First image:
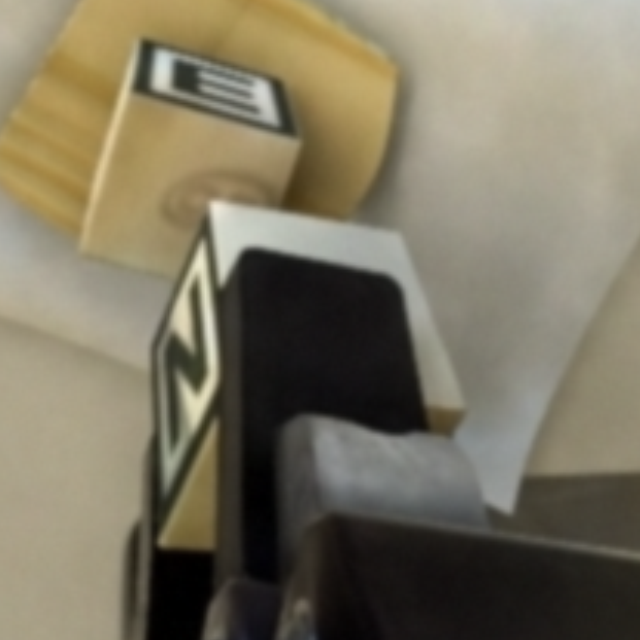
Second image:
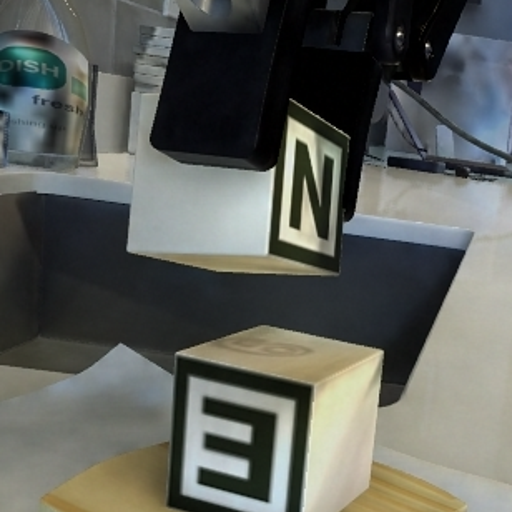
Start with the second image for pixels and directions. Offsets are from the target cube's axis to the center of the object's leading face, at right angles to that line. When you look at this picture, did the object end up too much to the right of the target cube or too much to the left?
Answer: left
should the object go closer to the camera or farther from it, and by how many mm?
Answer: closer to the camera, 11 mm
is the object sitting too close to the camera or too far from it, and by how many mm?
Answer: too far from the camera, 11 mm
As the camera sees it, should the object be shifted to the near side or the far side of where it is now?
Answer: the near side
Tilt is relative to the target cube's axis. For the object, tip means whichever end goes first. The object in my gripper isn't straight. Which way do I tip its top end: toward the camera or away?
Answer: Toward the camera.
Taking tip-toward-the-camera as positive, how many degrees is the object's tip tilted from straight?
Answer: 16 degrees
